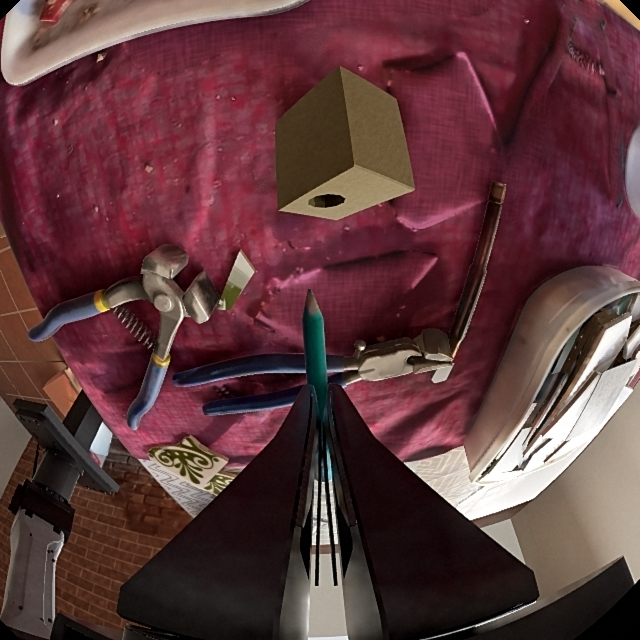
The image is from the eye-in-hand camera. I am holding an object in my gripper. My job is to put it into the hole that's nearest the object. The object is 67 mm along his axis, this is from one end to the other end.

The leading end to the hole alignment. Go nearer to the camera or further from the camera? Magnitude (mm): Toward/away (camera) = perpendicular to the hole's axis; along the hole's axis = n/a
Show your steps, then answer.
Leading end at (309, 288), hole at (326, 201)
Gap along the axis ≈ 28.2 mm
Pushed straight in, it lands at (303, 204)
Its miss has a component of 1.9 px further from the camera
Scale that way ≈ 1.08 px/mm
Offset = 1.9 / 1.08 = 1.8 mm
=> Nearer, 1.8 mm
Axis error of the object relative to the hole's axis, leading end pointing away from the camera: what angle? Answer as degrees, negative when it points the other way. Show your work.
Leading end at (309, 288)
50 mm back along its center line: (319, 436)
If it were straight, that would be at (320, 439)
The difference has a component of 3.2 px further from the camera
At about 1.14 px/mm, that's 3.2 / 1.14 = 2.8 mm
Its rear end leans asin(2.8 / 50) = 3° that way, so its leading end points nearer to the camera
=> -3
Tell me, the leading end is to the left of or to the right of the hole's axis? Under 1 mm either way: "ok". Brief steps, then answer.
Leading end at (309, 288), hole at (326, 201)
Gap along the axis ≈ 28.2 mm
Pushed straight in, it lands at (303, 204)
Its miss has a component of 23.2 px to the left
Scale that way ≈ 3.06 px/mm
Offset = 23.2 / 3.06 = 7.6 mm
=> Left
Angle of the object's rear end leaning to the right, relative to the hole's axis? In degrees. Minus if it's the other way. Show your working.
Leading end at (309, 288)
50 mm back along its center line: (319, 436)
If it were straight, that would be at (320, 439)
The difference has a component of 1.0 px to the left
At about 2.94 px/mm, that's 1.0 / 2.94 = 0.3 mm
Its rear end leans asin(0.3 / 50) = 0° that way
=> 0
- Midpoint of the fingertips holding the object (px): (319, 400)
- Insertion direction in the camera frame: [-0.07, -1.00, -0.02]
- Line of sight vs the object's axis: 88°
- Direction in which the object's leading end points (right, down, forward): [-0.07, -1.00, -0.07]
